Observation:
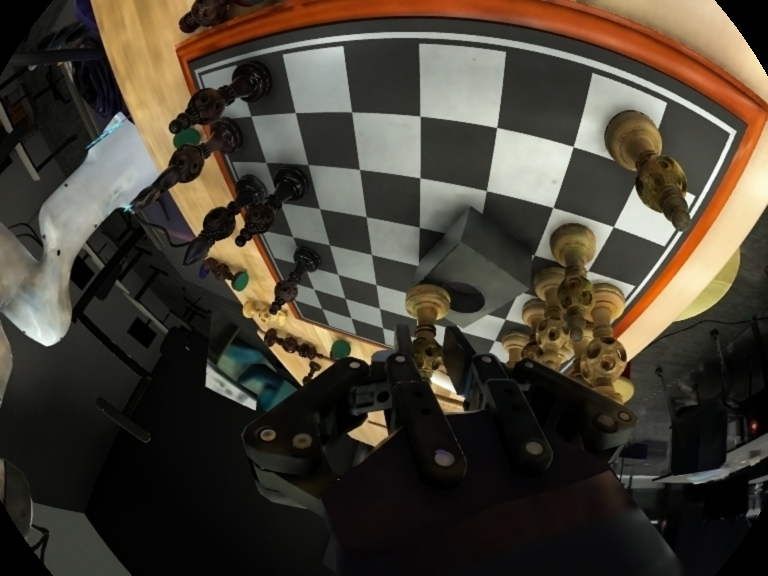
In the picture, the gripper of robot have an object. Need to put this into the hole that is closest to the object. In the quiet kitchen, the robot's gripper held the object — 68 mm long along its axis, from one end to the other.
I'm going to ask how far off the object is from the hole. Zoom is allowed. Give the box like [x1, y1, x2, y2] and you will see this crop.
[340, 230, 530, 420]
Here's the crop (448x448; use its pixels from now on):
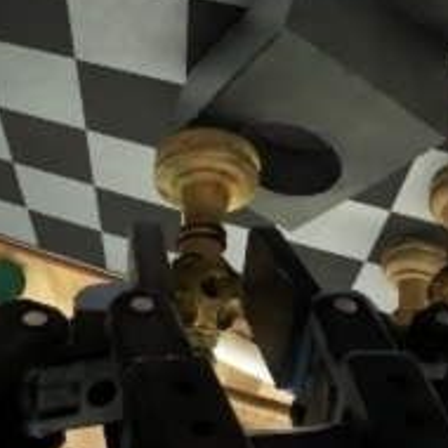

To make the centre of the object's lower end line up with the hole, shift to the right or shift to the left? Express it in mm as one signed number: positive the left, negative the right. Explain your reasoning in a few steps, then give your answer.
Leading end at (208, 159), hole at (284, 161)
Gap along the axis ≈ 6.3 mm
Pushed straight in, it lands at (214, 141)
Its miss has a component of 72.9 px to the left
Scale that way ≈ 3.65 px/mm
Offset = 72.9 / 3.65 = 20.0 mm
So: -20.0

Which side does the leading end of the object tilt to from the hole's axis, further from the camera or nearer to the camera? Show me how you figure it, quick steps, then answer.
If it were straight, the object would be seen about 56° from end-on
It's seen about 52° from end-on
Its rear end leans 56 - 52 = 4° nearer to the camera, so its leading end points further from the camera
So: Further

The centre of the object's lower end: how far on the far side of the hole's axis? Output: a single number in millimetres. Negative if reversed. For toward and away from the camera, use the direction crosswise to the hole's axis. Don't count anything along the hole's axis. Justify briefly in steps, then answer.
Leading end at (208, 159), hole at (284, 161)
Gap along the axis ≈ 6.3 mm
Pushed straight in, it lands at (214, 141)
Its miss has a component of 2.9 px further from the camera
Scale that way ≈ 2.17 px/mm
Offset = 2.9 / 2.17 = 1.3 mm
So: 1.3

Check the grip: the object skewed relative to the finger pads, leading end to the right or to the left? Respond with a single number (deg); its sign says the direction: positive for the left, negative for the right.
-8

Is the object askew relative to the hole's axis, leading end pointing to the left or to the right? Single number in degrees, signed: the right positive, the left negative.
-13
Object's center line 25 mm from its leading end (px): (202, 238)
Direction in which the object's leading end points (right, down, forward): [0.14, -0.77, 0.63]
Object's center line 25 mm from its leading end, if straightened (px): (179, 236)
